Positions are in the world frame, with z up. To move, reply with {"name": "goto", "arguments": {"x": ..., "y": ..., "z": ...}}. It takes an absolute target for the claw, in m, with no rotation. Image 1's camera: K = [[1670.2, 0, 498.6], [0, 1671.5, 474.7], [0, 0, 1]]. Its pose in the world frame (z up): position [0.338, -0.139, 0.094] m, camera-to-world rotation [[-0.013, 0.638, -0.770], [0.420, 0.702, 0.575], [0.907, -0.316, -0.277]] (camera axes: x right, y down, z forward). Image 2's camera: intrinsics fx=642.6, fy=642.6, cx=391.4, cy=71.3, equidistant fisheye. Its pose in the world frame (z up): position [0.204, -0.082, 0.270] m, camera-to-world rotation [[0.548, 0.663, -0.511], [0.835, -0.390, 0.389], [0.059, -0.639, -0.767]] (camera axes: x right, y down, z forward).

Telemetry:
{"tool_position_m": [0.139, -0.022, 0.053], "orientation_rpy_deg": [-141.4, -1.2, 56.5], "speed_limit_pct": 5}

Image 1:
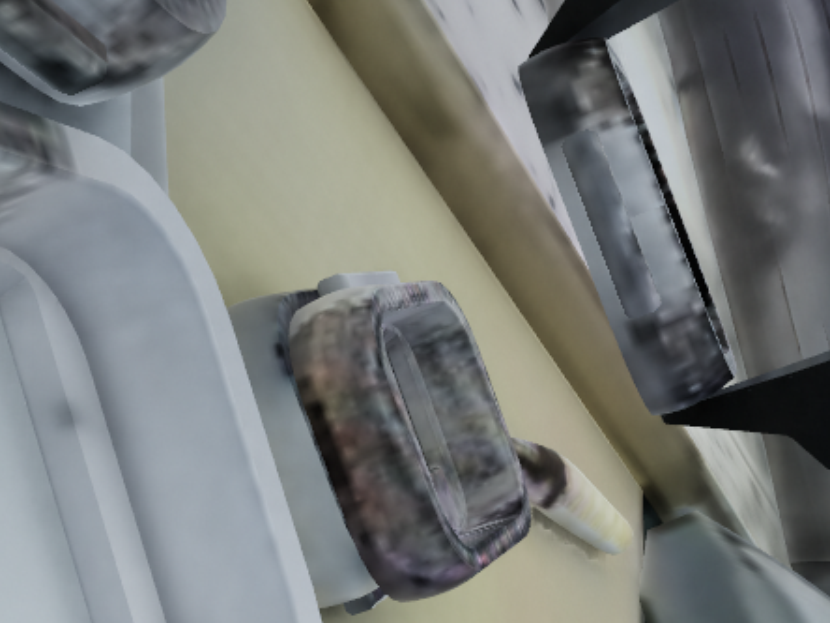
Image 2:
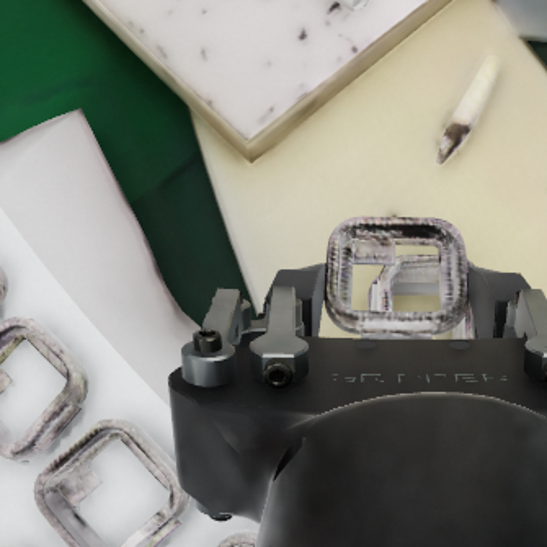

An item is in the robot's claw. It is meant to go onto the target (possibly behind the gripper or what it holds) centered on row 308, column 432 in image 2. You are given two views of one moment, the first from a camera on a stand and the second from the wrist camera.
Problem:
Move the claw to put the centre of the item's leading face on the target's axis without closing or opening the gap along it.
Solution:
{"name": "goto", "arguments": {"x": 0.149, "y": -0.009, "z": 0.053}}
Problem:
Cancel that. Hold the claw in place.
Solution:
{"name": "goto", "arguments": {"x": 0.139, "y": -0.022, "z": 0.053}}
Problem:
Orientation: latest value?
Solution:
[-141.4, -1.2, 56.5]
